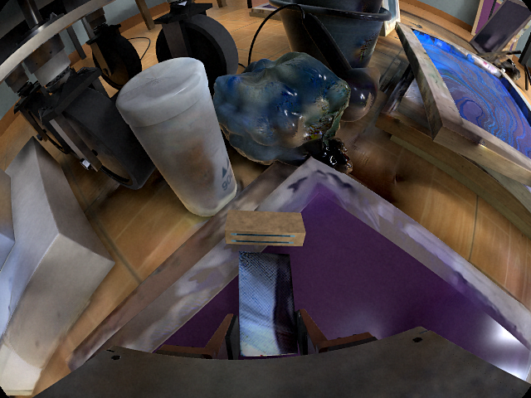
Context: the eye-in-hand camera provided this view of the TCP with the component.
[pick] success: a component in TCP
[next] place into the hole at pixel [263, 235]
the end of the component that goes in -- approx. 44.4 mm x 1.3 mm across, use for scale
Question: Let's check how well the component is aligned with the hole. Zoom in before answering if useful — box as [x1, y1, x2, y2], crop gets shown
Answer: [170, 198, 370, 398]
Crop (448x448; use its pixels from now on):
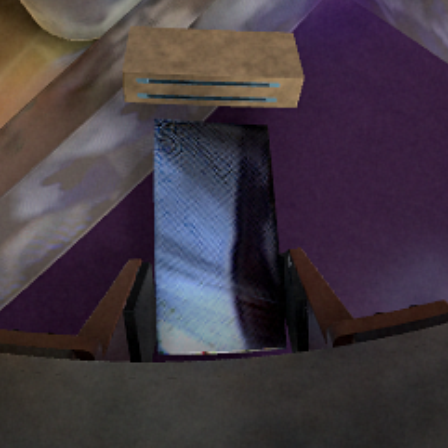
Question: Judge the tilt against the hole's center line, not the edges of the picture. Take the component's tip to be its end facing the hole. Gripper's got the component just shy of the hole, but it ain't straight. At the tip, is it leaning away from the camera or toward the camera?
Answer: Toward
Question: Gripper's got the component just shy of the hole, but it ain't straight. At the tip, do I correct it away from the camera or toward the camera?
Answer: Away
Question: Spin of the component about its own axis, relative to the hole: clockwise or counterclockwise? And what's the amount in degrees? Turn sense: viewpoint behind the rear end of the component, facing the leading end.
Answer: clockwise, 4 deg
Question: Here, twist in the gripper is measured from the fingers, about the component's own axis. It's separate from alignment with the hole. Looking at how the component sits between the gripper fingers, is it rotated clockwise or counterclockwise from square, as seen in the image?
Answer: Clockwise
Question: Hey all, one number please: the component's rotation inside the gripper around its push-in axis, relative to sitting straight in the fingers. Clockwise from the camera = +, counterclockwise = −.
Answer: 11°
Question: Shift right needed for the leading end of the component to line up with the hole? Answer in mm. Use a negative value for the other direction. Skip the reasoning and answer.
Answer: -1
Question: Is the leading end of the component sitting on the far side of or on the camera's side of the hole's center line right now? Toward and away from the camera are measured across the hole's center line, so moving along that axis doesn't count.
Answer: far side
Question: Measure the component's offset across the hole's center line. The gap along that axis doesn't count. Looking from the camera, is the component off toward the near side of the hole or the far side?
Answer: Far side
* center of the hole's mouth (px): (208, 83)
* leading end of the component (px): (211, 121)
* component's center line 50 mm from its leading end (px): (218, 246)
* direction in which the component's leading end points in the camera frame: [-0.05, -0.71, 0.70]
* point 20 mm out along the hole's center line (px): (209, 123)
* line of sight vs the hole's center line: 43 deg
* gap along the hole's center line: 3 mm
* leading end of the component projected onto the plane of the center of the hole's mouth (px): (211, 115)
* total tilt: 12 deg
